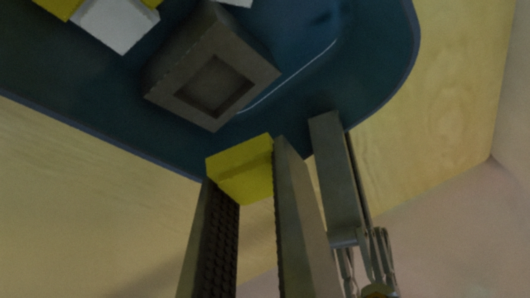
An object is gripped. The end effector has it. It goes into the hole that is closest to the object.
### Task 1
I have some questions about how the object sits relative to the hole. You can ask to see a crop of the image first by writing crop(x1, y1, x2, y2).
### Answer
crop(120, 0, 410, 290)
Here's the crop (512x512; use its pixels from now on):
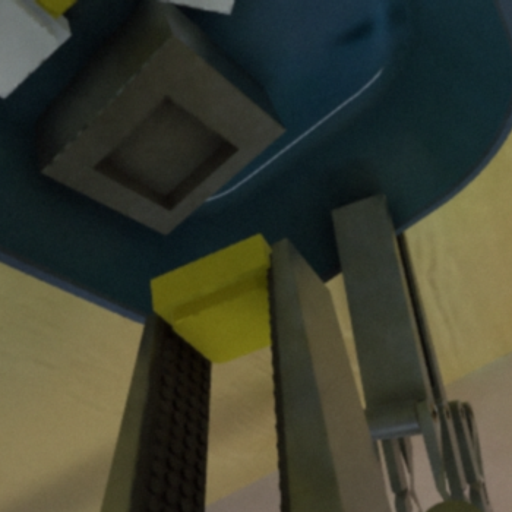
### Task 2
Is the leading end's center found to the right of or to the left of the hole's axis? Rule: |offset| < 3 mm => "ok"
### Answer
right
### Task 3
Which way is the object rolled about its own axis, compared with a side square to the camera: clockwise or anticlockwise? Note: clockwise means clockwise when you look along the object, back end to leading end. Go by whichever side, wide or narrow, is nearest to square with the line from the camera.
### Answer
anticlockwise
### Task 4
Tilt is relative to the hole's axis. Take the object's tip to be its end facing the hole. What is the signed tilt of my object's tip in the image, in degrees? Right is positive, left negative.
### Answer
7°
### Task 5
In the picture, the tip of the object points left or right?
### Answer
right
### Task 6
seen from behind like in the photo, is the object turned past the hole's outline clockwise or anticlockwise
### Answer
clockwise
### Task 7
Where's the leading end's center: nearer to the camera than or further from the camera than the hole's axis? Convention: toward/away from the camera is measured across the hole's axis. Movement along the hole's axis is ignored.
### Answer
nearer
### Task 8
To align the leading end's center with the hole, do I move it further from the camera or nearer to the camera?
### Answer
further
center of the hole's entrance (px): [168, 158]
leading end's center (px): [230, 286]
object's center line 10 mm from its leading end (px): [236, 317]
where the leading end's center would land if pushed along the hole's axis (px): [178, 136]
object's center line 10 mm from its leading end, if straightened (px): [240, 315]
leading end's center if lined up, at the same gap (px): [215, 308]
